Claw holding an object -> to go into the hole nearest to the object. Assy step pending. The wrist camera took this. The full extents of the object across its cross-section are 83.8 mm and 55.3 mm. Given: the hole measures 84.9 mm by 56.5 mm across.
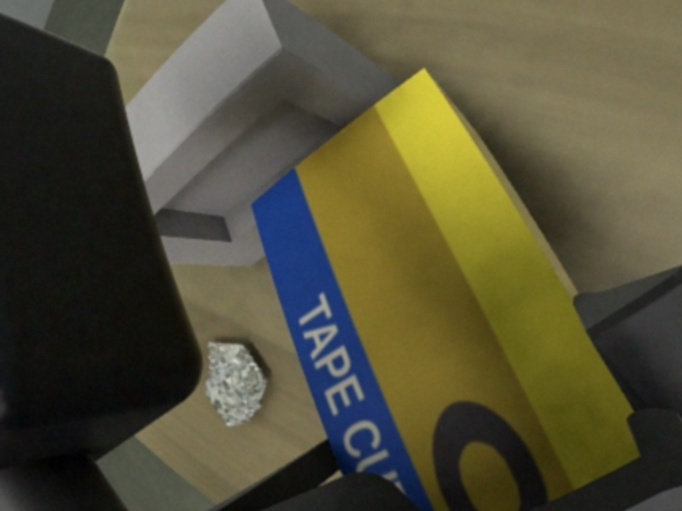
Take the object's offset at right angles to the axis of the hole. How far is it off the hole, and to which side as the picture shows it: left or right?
47 mm to the right
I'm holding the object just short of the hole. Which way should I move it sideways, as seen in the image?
Left.
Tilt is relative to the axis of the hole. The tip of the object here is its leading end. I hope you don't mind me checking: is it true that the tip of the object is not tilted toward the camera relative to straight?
Yes
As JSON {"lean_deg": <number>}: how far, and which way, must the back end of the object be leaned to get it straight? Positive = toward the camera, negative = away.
{"lean_deg": -13}
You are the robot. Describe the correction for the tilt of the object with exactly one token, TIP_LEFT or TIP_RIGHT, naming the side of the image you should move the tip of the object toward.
TIP_LEFT
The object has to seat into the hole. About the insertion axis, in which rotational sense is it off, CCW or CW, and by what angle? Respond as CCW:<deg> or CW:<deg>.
CW:3
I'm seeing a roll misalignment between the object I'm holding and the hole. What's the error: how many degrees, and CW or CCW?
3° CW
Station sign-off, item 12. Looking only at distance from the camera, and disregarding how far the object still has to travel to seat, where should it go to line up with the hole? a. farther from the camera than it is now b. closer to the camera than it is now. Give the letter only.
b
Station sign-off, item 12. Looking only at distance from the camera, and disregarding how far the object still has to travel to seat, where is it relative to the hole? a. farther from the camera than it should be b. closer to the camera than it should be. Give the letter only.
a
